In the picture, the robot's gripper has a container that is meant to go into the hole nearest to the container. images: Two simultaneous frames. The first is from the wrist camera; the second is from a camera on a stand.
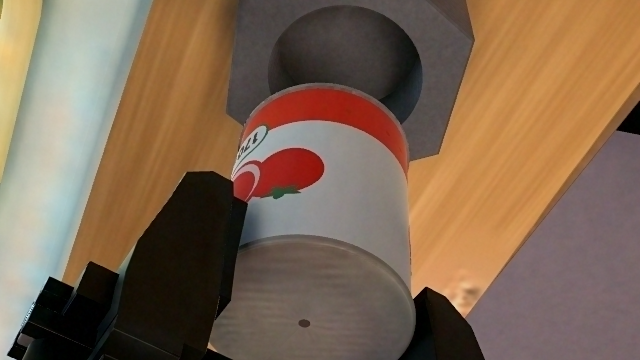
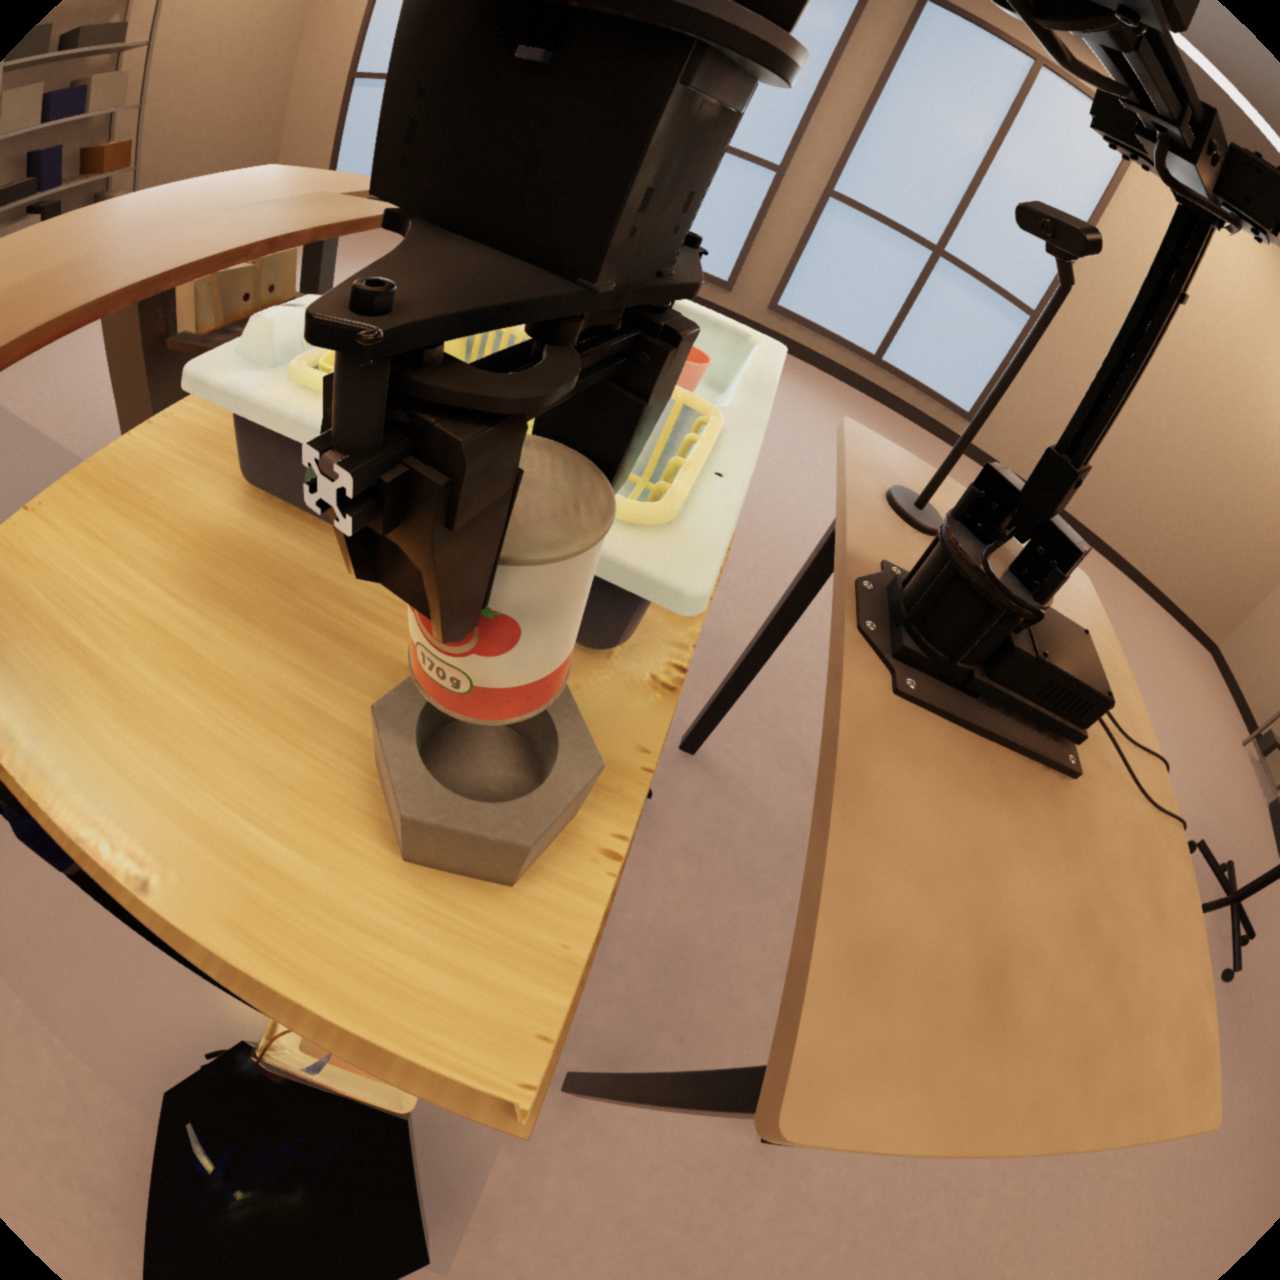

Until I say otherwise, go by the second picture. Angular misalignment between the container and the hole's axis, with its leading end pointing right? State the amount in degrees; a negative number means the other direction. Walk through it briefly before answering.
Leading end at (489, 656)
30 mm back along its center line: (498, 580)
If it were straight, that would be at (506, 580)
The difference has a component of 8.3 px left
At about 4.09 px/mm, that's 8.3 / 4.09 = 2.0 mm
Its tail end leans asin(2.0 / 30) = 4° that way, so its leading end points right
Answer: +4
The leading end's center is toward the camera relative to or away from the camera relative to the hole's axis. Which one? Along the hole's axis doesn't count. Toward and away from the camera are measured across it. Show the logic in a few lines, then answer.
The second picture: leading end at (489, 656), hole at (487, 736)
The first picture: leading end at (323, 155), hole at (344, 79)
Let g be the gap along the axis, d the offset away from the second picture's camera, and s the offset to the right in the second picture
s ≈ -4.8 mm
In the second picture it looks 21.7 mm out along the axis: 0.52 g + 0.85 d + 0.02 s = 21.7
In the first picture it looks -3.3 mm across the axis (right is positive): -1.0 d + 0.06 s = -3.3
Solving: g = 37.0 mm, d = 3.0 mm
Answer: away
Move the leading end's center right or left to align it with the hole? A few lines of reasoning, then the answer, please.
Leading end at (489, 656), hole at (487, 736)
Gap along the axis ≈ 37.0 mm
Pushed straight in, it lands at (475, 725)
Its miss has a component of 14.5 px left
Scale that way ≈ 3.04 px/mm
Offset = 14.5 / 3.04 = 4.8 mm
Answer: right
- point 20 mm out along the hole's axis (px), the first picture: (340, 111)
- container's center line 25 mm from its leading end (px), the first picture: (316, 216)
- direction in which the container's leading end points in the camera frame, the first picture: [0.07, -0.62, 0.78]
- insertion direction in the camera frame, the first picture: [0.08, -0.56, 0.82]
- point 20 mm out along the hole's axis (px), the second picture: (495, 702)
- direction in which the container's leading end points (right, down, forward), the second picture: [-0.26, 0.63, 0.73]
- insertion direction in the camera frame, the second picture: [-0.32, 0.63, 0.70]
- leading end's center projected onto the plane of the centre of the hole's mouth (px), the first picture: (332, 91)
